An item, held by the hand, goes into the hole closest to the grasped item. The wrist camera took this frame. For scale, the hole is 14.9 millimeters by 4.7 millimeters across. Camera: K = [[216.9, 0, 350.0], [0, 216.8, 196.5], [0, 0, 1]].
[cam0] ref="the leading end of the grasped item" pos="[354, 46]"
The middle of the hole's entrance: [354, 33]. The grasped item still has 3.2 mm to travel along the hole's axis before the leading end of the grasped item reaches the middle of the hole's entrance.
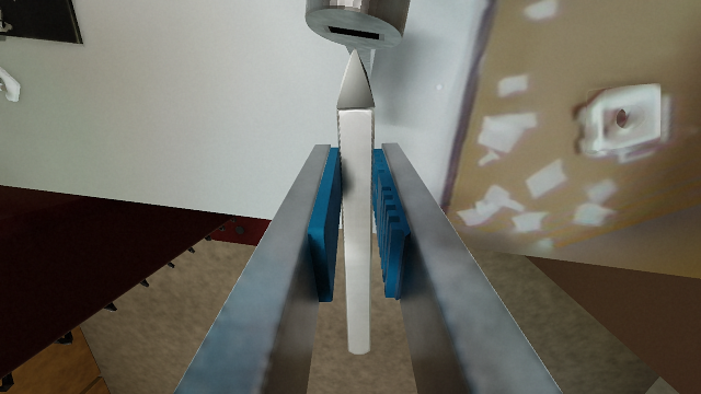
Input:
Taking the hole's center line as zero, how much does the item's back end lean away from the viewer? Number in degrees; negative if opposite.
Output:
3
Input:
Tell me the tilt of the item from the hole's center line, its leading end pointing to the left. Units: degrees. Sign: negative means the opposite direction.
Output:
11
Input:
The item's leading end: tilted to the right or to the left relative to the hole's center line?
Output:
left
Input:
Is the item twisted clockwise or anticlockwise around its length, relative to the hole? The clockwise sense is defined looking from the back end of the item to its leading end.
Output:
clockwise
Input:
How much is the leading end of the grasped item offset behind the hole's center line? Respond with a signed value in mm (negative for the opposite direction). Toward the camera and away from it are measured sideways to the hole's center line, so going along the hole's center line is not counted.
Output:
-0.1
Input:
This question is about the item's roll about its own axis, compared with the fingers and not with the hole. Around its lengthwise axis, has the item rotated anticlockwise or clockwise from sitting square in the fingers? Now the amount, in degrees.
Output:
clockwise, 1 degree
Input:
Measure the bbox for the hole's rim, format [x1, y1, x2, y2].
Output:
[327, 26, 379, 39]
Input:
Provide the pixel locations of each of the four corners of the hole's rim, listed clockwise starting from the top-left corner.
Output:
[327, 26], [379, 33], [378, 39], [330, 32]
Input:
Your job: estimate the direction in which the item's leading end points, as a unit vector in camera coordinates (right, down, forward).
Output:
[-0.03, -0.92, -0.40]
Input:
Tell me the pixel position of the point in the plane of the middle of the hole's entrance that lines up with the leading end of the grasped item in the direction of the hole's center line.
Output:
[356, 33]
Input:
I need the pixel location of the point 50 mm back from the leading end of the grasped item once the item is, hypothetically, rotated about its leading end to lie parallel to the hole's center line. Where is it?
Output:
[332, 199]
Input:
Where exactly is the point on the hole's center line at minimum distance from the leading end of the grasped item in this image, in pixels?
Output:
[352, 45]
